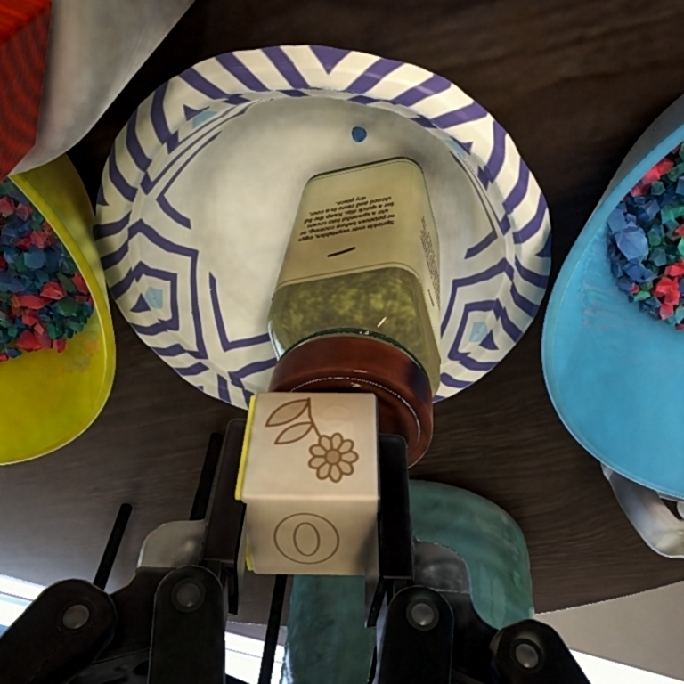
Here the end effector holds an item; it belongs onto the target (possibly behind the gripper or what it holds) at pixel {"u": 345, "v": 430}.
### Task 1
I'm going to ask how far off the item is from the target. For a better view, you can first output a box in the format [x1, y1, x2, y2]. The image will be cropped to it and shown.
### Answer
[170, 170, 590, 590]
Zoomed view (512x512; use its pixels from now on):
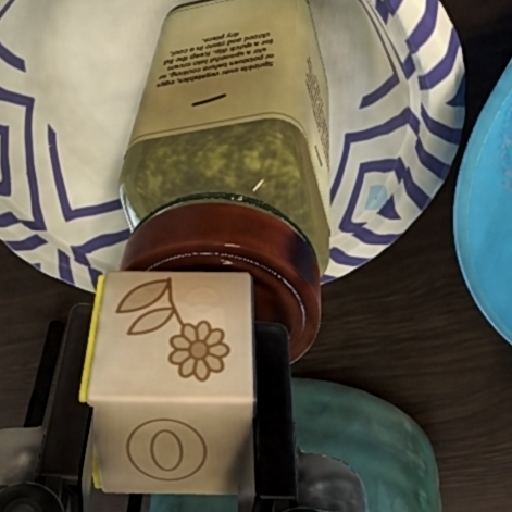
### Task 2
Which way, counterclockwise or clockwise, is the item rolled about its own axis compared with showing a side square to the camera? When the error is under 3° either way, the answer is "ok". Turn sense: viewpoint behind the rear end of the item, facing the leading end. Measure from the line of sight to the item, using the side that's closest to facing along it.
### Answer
Counterclockwise
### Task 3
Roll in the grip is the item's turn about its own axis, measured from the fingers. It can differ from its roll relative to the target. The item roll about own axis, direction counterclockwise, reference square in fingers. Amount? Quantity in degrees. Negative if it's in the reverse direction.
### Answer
7
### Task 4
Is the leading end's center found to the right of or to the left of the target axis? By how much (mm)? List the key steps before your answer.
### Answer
Leading end at (178, 321), target at (214, 318)
Gap along the axis ≈ 4.3 mm
Pushed straight on, it lands at (180, 304)
Its miss has a component of 35.1 px left
Scale that way ≈ 4.82 px/mm
Offset = 35.1 / 4.82 = 7.3 mm
Final answer: 7.3 mm left
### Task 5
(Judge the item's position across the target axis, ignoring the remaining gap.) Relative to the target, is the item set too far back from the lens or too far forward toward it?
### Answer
Too far forward toward the lens, 2.8 mm.
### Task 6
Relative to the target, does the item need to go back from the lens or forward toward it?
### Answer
Back from the lens, 2.8 mm.
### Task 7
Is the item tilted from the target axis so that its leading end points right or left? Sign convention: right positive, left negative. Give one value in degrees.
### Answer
-4
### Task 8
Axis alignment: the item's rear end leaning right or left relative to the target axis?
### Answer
Right
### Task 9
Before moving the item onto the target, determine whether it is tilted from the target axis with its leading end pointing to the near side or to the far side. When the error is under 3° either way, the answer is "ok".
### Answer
ok
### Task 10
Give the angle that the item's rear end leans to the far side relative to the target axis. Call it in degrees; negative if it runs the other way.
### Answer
-1
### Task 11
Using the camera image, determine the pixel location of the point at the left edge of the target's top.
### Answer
(110, 304)
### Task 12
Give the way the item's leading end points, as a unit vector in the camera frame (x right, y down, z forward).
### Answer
[0.02, -0.66, 0.75]
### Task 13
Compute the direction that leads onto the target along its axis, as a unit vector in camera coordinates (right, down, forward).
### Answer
[0.09, -0.67, 0.74]
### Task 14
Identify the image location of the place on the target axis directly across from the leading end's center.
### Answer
(212, 334)
